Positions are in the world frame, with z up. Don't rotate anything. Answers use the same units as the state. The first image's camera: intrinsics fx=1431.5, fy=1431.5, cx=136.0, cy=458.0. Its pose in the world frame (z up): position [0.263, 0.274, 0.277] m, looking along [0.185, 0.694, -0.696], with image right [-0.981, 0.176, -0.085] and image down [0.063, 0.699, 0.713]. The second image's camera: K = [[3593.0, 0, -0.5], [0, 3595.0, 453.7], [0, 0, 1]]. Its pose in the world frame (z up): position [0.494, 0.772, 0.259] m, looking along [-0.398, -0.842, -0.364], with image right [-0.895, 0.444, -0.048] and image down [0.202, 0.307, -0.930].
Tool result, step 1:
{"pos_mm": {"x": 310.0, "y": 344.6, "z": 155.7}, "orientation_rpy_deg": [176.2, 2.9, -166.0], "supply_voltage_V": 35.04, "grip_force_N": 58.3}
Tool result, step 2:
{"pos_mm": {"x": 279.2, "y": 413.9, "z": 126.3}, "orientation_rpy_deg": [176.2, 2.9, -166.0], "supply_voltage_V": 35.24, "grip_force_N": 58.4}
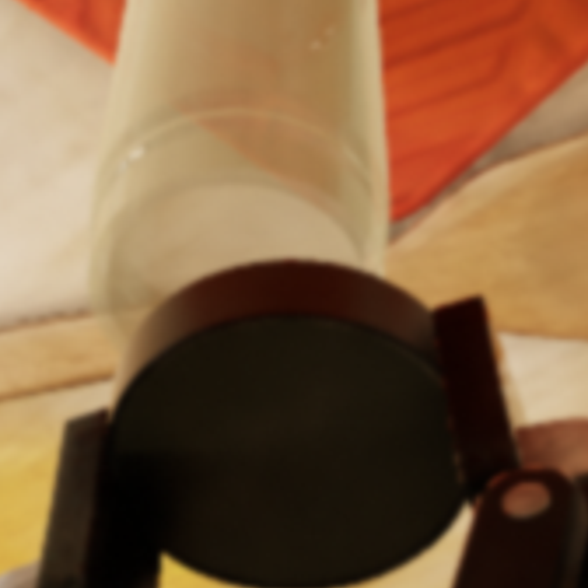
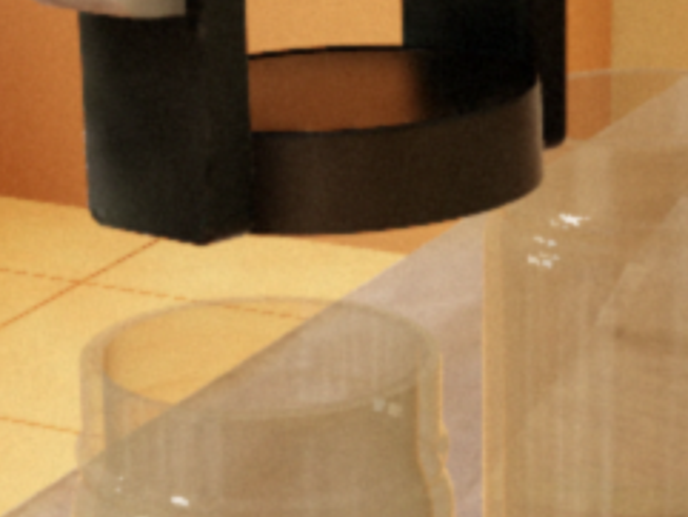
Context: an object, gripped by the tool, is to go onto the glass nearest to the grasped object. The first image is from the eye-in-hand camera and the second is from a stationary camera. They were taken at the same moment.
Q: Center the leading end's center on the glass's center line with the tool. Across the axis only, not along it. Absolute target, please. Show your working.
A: Now at {"x": 279.2, "y": 413.9, "z": 126.3}
Move by {"x": 8.1, "y": -4.6, "z": 0.0}
x: 279.2 + 8.1 = 287.3
y: 413.9 - 4.6 = 409.3
z: 126.3 + 0.0 = 126.3
=> {"x": 287.3, "y": 409.3, "z": 126.3}
